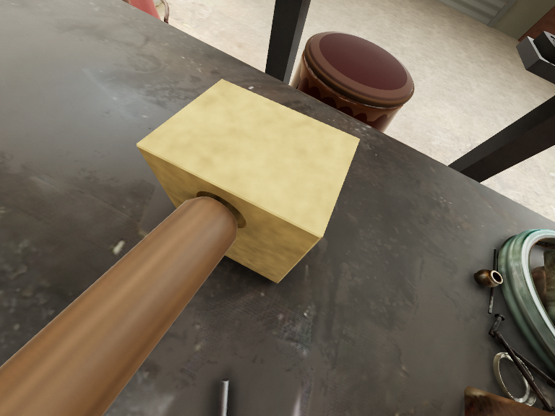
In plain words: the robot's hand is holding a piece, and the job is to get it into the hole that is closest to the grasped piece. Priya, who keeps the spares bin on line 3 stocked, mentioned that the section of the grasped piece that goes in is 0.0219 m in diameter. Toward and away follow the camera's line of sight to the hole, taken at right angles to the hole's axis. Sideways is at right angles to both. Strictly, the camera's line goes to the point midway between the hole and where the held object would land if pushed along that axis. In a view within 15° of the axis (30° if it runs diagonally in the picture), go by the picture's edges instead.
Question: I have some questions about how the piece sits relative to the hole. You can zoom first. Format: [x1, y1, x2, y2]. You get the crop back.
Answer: [30, 86, 360, 416]
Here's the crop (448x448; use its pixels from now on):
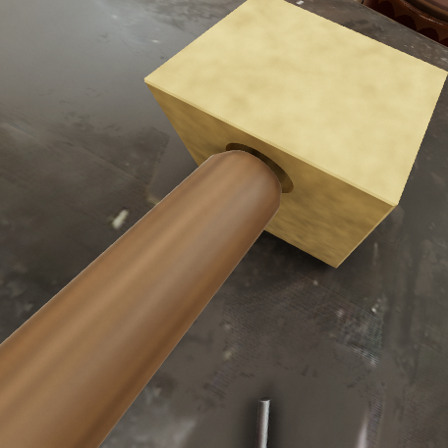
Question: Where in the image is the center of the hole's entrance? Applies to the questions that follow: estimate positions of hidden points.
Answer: [259, 170]
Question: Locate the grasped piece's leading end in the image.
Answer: [255, 173]
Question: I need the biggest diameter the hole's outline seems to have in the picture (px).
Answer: 80 px
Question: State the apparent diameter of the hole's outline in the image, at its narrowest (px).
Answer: 27 px
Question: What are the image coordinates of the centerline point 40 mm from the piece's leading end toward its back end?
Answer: [117, 323]
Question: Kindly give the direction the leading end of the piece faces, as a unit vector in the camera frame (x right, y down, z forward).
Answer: [0.44, -0.66, 0.61]
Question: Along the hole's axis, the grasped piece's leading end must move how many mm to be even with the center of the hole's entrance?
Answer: 3.3 mm
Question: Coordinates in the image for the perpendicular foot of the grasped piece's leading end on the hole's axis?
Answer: [253, 178]
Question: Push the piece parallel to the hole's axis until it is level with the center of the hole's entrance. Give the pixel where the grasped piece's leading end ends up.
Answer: [262, 164]
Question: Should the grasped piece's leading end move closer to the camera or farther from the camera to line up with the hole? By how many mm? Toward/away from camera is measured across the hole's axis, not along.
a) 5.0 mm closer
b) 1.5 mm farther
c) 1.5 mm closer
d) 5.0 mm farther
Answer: d
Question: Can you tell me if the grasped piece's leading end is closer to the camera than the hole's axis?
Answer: yes
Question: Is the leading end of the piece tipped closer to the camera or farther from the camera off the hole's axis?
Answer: farther
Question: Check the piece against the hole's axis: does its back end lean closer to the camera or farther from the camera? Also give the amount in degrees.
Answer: closer, 7.2°
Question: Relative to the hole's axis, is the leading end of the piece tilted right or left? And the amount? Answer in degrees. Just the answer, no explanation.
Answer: right, 5.2°
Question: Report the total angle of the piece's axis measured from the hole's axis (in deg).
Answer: 8.9°
